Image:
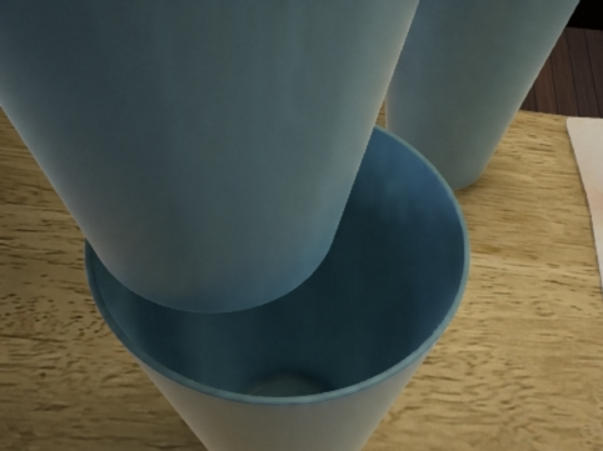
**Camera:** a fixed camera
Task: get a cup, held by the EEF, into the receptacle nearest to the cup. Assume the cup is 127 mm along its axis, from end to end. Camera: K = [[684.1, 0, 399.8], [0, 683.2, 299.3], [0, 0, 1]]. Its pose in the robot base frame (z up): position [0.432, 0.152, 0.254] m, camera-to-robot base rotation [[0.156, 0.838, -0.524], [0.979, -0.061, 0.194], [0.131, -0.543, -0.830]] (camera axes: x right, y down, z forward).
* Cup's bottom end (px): (217, 218)
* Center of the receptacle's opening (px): (285, 230)
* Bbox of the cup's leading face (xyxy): [94, 136, 333, 316]
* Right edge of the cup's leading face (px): (332, 214)
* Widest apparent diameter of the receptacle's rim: 371 px
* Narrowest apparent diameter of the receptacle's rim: 290 px
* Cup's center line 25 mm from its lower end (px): (209, 137)
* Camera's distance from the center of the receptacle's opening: 16.2 cm
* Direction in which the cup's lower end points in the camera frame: [-0.15, 0.54, 0.83]
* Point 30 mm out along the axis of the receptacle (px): (284, 134)
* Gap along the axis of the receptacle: 3.1 mm
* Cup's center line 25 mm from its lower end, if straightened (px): (206, 136)
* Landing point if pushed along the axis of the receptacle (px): (219, 227)
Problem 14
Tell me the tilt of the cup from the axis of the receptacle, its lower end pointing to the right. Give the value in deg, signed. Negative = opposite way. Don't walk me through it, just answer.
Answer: -1
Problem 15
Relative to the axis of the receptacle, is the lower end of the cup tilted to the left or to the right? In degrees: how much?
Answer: Left, 1°
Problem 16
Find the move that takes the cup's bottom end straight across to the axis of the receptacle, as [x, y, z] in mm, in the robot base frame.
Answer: [1.8, 15.0, 0.0]
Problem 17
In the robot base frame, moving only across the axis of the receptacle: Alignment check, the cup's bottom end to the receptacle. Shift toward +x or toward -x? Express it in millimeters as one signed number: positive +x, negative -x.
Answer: 1.8
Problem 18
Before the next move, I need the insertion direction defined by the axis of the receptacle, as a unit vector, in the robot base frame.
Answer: [0.00, 0.00, -1.00]
